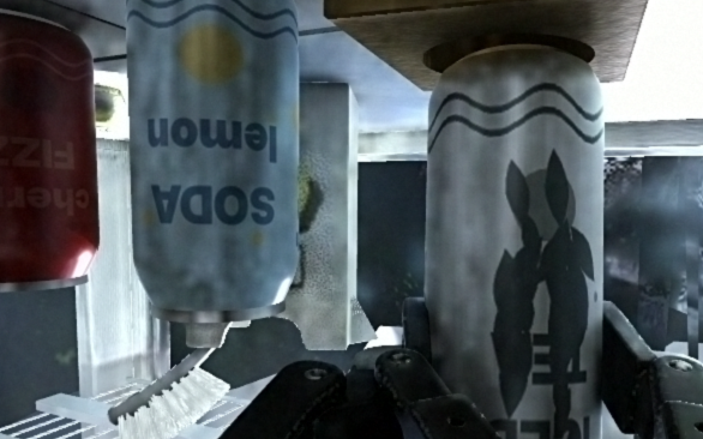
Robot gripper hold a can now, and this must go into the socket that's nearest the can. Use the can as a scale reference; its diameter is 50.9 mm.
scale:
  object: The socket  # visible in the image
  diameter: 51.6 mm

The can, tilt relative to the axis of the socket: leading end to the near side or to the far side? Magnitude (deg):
Far side, 8 degrees
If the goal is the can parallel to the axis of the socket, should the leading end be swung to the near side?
Yes
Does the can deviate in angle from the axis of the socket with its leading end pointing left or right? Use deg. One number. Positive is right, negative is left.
-1
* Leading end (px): (514, 71)
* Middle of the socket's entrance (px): (505, 60)
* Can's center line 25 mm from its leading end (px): (512, 154)
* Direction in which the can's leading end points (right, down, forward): [0.02, -1.00, 0.04]
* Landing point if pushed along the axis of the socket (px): (514, 56)
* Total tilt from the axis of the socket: 8 degrees
